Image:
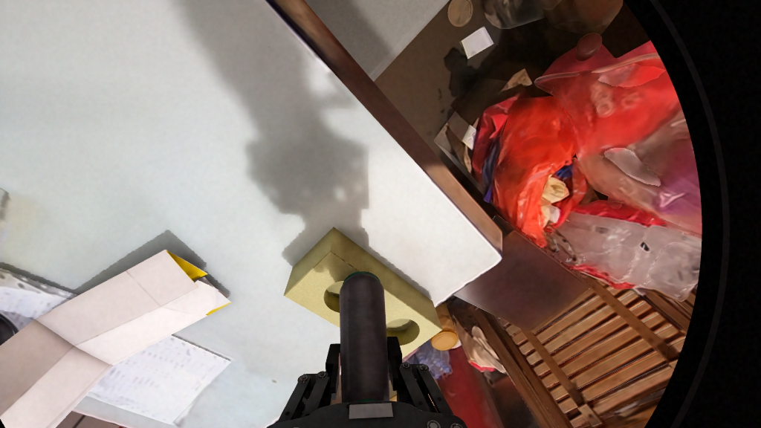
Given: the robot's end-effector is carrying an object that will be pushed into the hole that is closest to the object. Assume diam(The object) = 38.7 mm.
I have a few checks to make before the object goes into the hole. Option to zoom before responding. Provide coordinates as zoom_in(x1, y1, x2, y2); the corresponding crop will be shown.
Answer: zoom_in(220, 188, 460, 428)
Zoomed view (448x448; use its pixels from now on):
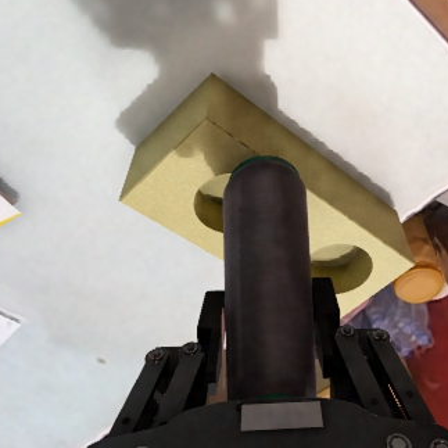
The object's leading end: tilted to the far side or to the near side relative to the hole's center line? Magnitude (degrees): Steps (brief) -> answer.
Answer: If it were straight, the object would be seen about 42° from end-on
It's seen about 41° from end-on
Its back end leans 42 - 41 = 1° to the near side, so its leading end points to the far side
Answer: far side, 1°
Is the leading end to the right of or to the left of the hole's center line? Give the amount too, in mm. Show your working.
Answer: Leading end at (264, 184), hole at (234, 204)
Gap along the axis ≈ 1.4 mm
Pushed straight in, it lands at (264, 182)
Its miss has a component of 30.0 px right
Scale that way ≈ 2.07 px/mm
Offset = 30.0 / 2.07 = 14.5 mm
Answer: right, 14.5 mm
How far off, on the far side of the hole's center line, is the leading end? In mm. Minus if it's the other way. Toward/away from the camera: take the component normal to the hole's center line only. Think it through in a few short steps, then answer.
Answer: Leading end at (264, 184), hole at (234, 204)
Gap along the axis ≈ 1.4 mm
Pushed straight in, it lands at (264, 182)
Its miss has a component of 21.1 px to the near side
Scale that way ≈ 1.57 px/mm
Offset = 21.1 / 1.57 = 13.4 mm
Answer: -13.4
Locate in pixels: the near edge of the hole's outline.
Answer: (233, 173)
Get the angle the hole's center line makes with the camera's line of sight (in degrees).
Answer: 44°
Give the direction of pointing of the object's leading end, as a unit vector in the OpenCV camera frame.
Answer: [-0.09, -0.43, 0.90]
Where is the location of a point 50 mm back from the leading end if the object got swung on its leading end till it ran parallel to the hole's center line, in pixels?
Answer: (267, 273)
